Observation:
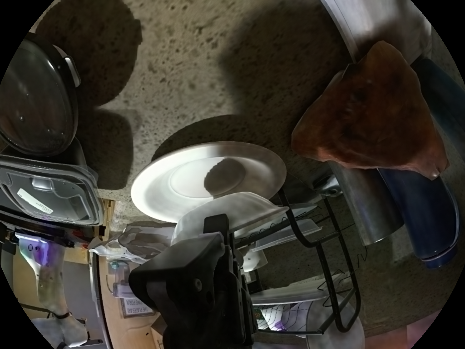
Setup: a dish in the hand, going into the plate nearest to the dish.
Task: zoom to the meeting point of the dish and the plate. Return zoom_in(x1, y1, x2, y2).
zoom_in(60, 50, 340, 330)
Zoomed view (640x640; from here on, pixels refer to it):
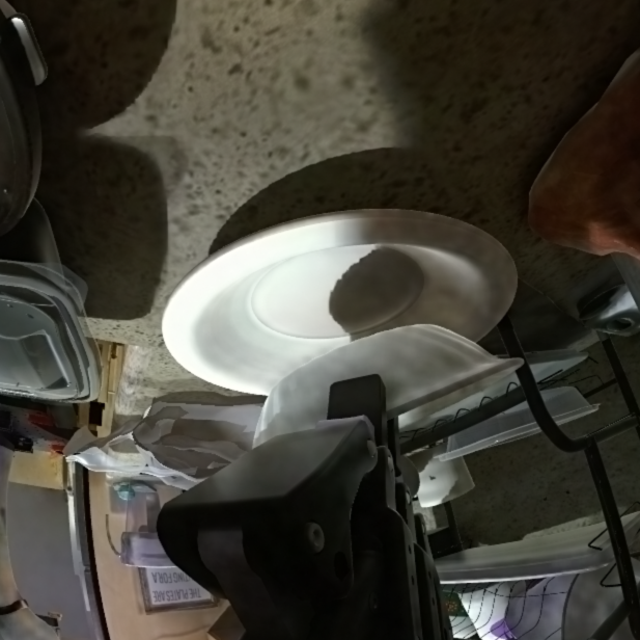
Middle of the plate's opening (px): [346, 343]
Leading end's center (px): [355, 363]
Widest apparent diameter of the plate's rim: 315 px
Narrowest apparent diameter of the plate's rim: 144 px
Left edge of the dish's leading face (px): [274, 394]
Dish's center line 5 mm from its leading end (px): [358, 371]
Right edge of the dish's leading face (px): [434, 332]
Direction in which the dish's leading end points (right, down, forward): [-0.39, -0.85, 0.36]
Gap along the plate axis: 16 mm
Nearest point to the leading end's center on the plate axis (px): [351, 366]
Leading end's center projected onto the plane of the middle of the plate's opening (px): [350, 340]
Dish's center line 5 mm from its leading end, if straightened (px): [356, 371]
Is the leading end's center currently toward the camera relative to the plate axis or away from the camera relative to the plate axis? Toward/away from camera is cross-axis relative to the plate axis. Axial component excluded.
Toward
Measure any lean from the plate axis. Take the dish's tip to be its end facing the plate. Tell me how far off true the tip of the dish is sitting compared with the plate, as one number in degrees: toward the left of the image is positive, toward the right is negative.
11°
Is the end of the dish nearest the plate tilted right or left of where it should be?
left
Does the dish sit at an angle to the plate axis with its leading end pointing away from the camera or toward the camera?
Toward
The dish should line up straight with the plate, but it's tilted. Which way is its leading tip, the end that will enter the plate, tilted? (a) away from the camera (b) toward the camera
b
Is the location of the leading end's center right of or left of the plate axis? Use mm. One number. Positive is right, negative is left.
3
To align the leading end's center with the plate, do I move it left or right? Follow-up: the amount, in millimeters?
Left, 3 mm
